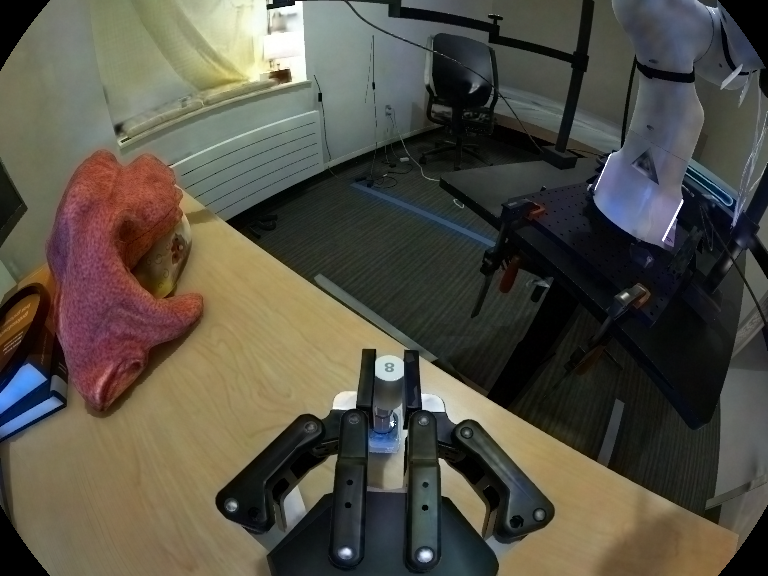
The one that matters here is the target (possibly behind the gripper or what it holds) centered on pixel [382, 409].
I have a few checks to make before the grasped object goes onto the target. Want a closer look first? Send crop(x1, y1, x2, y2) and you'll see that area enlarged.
crop(320, 350, 420, 450)
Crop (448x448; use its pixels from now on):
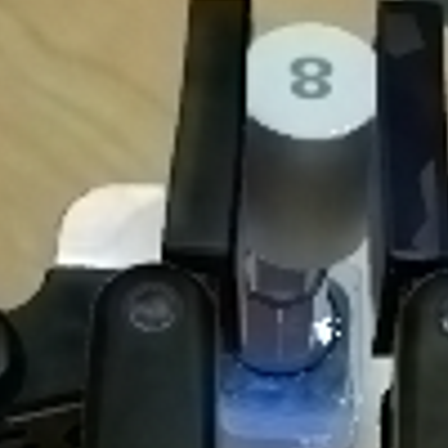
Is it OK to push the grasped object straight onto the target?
No. Tilt the grasped object's upper end 9.6° towards the camera, pivoting on its bottom. Shift the grasped object 2.5 mm left and 1.9 mm away from the camera. Then push it straight on.
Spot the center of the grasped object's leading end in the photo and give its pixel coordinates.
(302, 212)
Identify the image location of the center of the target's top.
(281, 266)
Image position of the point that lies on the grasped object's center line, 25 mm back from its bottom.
(310, 91)
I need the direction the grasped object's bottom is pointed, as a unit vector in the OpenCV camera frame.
[-0.03, 0.81, 0.59]
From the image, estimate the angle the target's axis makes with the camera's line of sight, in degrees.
21.6°
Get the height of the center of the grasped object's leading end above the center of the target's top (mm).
24.0 mm
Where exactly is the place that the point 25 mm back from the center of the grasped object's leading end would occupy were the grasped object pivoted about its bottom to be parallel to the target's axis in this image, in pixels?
(307, 122)
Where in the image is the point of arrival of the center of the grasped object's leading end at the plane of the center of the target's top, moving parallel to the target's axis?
(298, 279)
